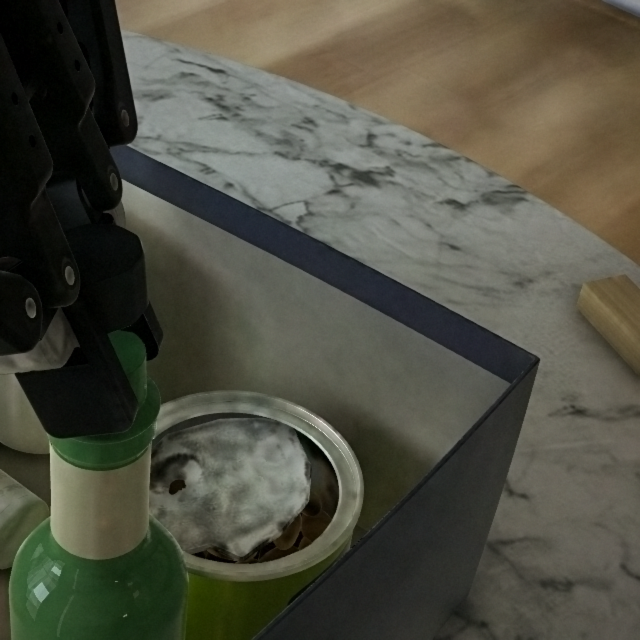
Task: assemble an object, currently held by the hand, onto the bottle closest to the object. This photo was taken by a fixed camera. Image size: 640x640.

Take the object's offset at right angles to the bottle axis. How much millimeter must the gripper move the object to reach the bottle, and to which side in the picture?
1.1 mm to the right
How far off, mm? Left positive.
1.1 mm
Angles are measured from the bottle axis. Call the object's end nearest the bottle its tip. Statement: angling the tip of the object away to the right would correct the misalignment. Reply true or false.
false
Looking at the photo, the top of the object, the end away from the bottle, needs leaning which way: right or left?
right
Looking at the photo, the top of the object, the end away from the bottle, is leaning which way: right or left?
left
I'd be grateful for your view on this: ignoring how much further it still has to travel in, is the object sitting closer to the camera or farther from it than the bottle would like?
closer
